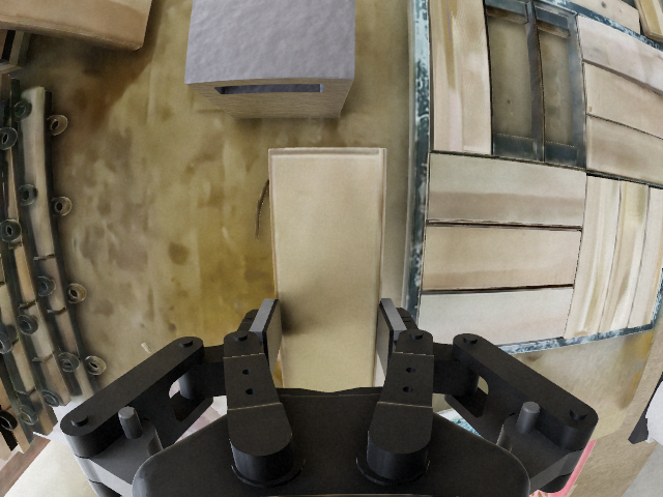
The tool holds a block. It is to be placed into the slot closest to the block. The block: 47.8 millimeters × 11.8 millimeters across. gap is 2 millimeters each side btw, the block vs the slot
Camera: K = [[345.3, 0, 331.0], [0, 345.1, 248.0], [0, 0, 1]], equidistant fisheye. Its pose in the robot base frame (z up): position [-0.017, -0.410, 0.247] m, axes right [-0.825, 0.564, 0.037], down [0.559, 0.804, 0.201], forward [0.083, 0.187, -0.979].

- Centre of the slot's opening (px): (269, 88)
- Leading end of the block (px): (326, 147)
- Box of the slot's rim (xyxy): [212, 84, 324, 94]
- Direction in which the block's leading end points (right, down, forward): [0.00, -0.96, -0.30]
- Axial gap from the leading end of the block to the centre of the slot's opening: 31.0 mm
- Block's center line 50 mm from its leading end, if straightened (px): (324, 267)
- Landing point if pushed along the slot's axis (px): (328, 74)
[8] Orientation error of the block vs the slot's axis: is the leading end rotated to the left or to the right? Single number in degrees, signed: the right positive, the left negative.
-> -2
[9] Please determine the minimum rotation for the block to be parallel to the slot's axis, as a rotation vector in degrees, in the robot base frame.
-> [5, -3, -1]
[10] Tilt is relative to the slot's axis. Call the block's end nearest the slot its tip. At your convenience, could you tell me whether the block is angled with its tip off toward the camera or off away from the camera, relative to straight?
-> Toward
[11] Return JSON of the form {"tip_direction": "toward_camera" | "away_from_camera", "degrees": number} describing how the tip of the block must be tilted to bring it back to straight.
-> {"tip_direction": "away_from_camera", "degrees": 5}
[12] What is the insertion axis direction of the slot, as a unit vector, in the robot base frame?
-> [-0.58, -0.82, 0.00]
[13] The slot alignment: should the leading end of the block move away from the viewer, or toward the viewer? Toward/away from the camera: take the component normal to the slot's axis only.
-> Away
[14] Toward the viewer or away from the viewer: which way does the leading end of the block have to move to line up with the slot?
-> Away
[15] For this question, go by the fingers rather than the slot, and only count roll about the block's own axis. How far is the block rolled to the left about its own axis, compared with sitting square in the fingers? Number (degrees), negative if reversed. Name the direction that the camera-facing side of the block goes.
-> 16
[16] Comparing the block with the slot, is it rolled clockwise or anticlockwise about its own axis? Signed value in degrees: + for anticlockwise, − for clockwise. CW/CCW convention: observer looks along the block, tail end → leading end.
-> 18
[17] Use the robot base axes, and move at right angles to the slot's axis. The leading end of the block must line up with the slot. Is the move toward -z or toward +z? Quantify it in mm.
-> -z, 22.7 mm
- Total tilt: 6°
